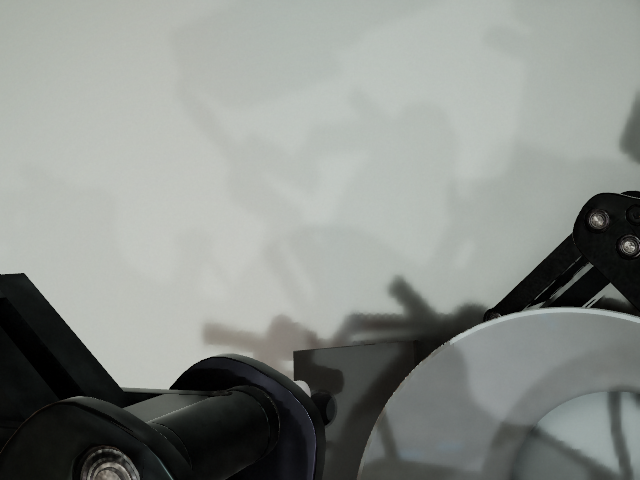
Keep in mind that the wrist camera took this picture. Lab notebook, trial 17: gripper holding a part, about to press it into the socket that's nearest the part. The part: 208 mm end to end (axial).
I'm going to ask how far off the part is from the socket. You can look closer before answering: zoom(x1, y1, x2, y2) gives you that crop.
zoom(230, 300, 410, 480)
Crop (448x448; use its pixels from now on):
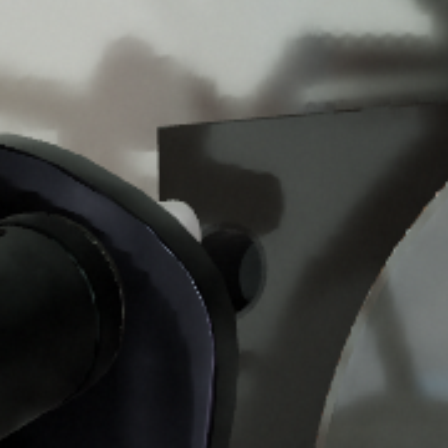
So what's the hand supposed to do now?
Swing the part's back end 7.4° toward the top of the picture and 7.6° to the near side, pivoting on its leading end. Shift the part 3.6 mm toward the bottom of the picture and 8.9 mm to the far side. Then guide it straight in.
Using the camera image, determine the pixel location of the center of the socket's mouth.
(225, 272)
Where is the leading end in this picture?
(173, 237)
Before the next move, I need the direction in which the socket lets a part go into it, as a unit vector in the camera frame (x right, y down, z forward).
[0.47, 0.23, 0.85]
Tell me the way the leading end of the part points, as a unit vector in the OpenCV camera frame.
[0.59, 0.09, 0.80]
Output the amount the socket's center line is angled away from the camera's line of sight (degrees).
28.0°
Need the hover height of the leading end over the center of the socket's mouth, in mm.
29.1 mm
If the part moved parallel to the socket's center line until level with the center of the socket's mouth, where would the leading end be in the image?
(291, 247)
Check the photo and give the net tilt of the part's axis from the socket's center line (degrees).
10.6°
